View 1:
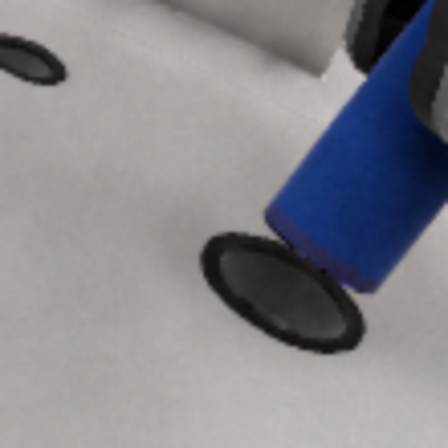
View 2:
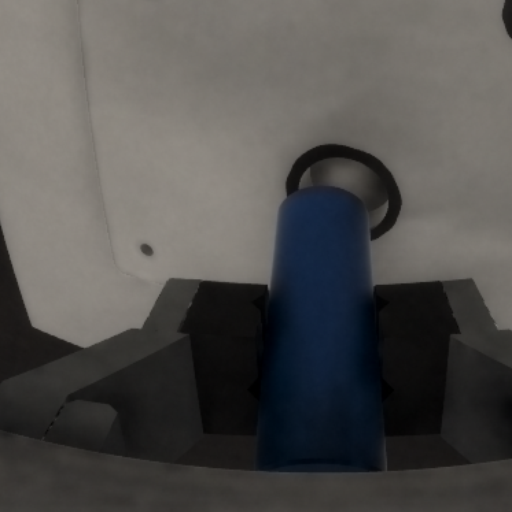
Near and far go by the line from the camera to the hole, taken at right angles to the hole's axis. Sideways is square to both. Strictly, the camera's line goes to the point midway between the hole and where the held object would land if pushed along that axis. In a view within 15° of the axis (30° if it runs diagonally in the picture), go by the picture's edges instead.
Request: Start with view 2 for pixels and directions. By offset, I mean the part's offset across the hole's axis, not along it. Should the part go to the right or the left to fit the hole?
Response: It should go to the right.
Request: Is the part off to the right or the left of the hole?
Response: It's off to the left.
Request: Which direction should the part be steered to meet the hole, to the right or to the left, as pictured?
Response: It should be steered to the right.
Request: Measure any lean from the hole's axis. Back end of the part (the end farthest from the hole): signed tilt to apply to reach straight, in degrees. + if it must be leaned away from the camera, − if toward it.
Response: -5°
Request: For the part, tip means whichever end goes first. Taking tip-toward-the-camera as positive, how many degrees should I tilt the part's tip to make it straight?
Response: -5 degrees
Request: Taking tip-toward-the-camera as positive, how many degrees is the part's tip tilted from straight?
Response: 5 degrees
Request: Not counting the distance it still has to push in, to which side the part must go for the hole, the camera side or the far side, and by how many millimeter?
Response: To the camera side, 1.0 mm.
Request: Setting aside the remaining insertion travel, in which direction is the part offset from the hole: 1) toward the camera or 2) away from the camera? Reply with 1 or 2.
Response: 2
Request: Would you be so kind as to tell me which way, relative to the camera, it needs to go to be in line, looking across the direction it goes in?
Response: Toward the camera
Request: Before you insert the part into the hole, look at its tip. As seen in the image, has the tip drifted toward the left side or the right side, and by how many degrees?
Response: The left side, 17 degrees
